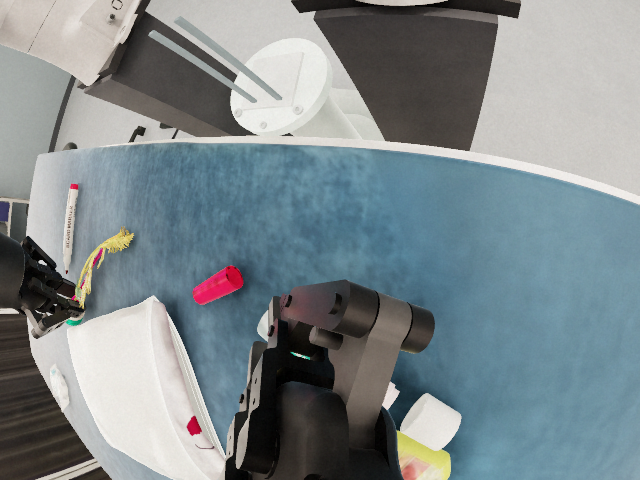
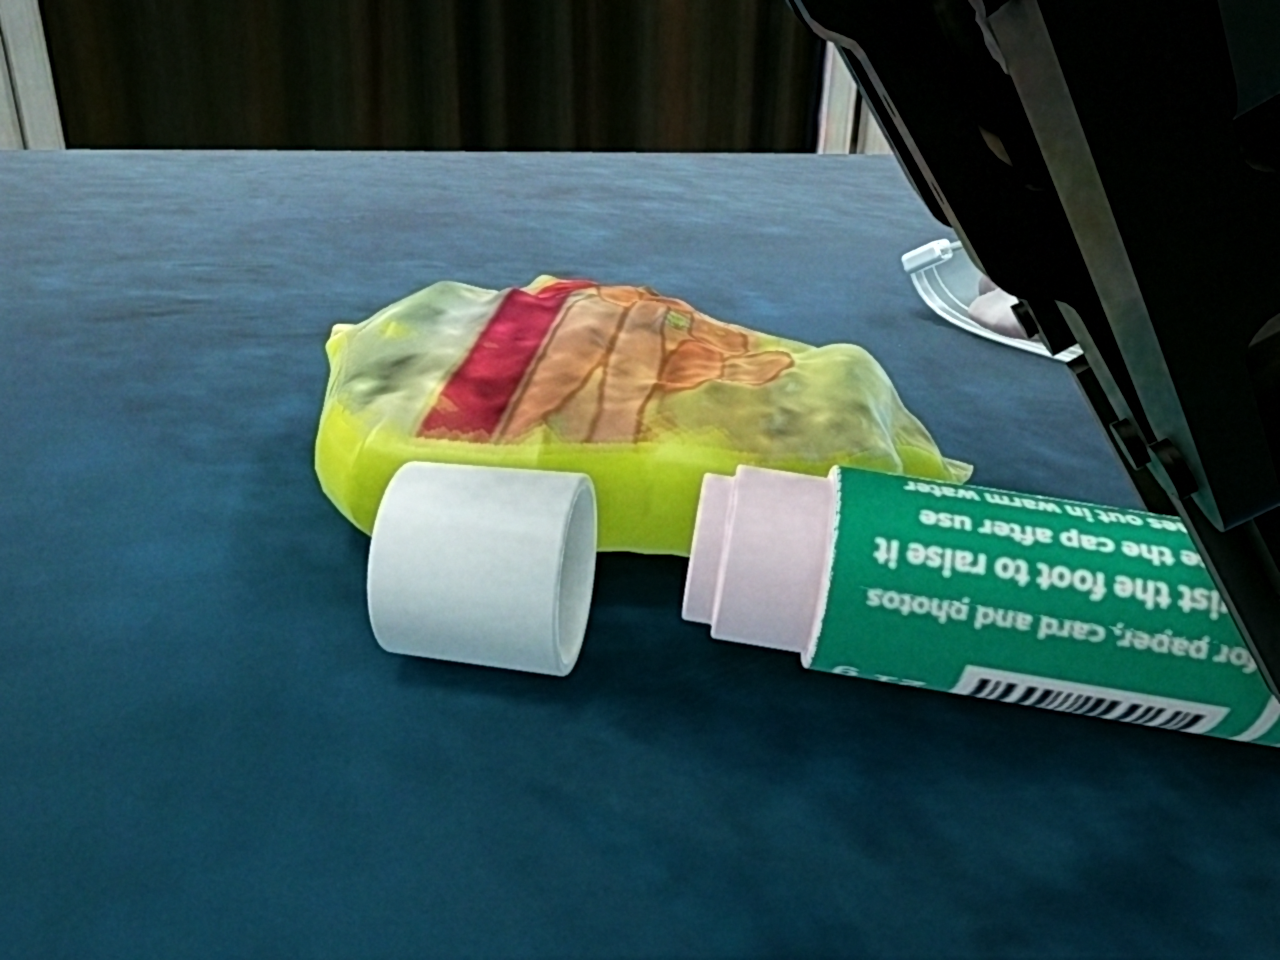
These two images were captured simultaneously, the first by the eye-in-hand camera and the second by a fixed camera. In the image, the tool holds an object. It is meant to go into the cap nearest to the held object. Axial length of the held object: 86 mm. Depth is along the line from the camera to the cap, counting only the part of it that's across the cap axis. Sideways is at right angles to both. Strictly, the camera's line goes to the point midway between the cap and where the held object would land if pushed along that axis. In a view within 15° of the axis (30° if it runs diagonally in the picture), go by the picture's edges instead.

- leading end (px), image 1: [389, 405]
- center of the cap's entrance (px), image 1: [413, 412]
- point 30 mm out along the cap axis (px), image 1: [370, 384]
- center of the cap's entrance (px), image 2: [578, 574]
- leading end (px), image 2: [693, 545]
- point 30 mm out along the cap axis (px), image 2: [809, 598]
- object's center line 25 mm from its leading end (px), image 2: [888, 576]
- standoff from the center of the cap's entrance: 14.6 mm
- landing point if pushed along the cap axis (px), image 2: [581, 534]
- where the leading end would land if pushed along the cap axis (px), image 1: [411, 419]

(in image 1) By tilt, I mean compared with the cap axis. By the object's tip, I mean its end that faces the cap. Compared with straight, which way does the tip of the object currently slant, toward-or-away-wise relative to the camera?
Toward the camera

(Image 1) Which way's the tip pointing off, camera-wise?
Toward the camera.

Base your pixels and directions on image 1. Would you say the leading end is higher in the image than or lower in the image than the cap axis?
lower

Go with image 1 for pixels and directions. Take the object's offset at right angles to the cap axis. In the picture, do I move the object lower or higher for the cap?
Move it higher in the picture.

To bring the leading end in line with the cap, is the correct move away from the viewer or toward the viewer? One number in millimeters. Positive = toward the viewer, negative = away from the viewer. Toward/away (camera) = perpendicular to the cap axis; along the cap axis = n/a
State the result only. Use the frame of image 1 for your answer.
-3.5

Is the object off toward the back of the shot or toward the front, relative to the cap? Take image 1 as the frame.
Toward the front

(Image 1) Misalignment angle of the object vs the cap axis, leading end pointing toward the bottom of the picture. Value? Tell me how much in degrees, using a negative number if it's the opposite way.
1
